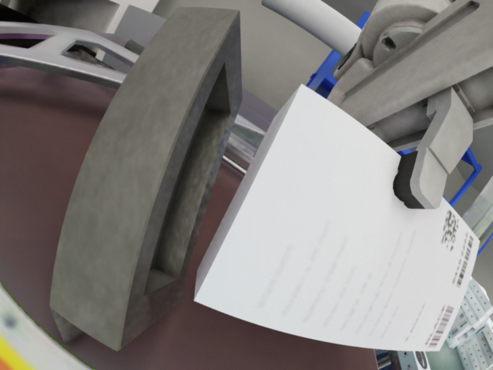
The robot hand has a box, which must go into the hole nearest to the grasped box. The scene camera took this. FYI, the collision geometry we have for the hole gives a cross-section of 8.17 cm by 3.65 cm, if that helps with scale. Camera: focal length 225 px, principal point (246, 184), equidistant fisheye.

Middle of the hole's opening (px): (195, 179)
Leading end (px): (243, 187)
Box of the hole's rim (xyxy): [143, 61, 230, 296]
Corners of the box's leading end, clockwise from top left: (301, 83), (193, 300), (197, 269), (273, 117)
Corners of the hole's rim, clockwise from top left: (224, 61), (230, 113), (179, 278), (143, 296)
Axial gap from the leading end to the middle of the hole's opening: 17.6 mm
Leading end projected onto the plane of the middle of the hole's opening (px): (198, 175)
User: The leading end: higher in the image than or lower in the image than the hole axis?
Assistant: Higher
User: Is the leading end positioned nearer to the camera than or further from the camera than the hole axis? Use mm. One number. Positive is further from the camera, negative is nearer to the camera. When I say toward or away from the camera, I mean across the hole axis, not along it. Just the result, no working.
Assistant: 1.8
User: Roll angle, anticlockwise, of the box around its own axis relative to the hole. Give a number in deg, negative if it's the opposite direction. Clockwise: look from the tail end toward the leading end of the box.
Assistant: 5
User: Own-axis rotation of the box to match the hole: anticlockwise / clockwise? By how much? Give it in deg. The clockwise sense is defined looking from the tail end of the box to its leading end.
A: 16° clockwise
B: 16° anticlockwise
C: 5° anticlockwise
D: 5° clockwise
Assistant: D
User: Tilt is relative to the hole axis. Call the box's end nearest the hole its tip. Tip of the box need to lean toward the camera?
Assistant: No
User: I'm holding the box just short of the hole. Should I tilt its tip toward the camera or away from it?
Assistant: Away from the camera.
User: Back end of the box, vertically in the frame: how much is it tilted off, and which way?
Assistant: 13°, down
